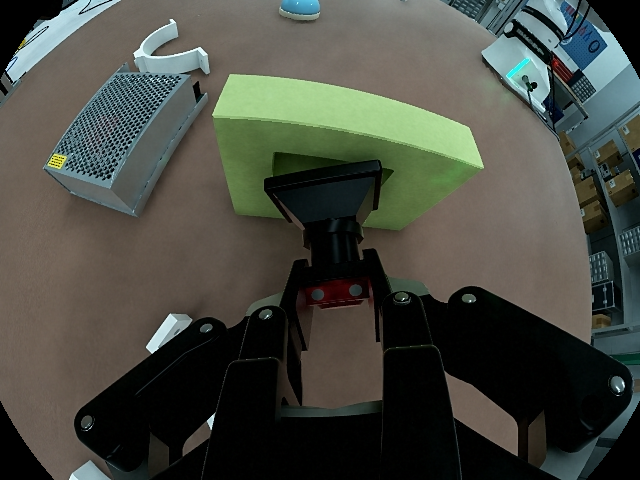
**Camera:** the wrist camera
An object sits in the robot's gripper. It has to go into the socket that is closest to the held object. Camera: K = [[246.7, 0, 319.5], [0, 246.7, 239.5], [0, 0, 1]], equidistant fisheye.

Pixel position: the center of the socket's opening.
(326,184)

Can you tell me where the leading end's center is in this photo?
(326,188)

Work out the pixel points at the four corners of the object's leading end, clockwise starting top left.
(262,177), (380,157), (376,199), (287,212)

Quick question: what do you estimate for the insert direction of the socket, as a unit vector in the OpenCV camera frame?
[0.02, -0.95, 0.31]

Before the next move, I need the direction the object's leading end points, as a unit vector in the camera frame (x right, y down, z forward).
[-0.10, -0.94, 0.32]

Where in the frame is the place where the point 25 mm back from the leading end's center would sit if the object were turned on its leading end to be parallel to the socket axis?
(325,236)

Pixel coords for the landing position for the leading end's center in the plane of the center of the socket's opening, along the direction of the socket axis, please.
(326,181)

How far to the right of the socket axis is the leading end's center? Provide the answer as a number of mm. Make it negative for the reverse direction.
0

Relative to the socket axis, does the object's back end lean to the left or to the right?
Right

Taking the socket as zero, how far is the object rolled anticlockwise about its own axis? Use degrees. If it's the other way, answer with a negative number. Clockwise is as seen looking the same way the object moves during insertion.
+21

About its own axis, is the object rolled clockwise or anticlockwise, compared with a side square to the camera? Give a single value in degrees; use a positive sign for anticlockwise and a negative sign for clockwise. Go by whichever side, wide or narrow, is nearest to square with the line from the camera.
+4

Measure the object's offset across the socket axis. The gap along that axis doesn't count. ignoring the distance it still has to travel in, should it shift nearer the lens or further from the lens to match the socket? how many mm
further from the lens, 3 mm

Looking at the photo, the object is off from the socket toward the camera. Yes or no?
Yes

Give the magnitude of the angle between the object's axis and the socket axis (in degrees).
7
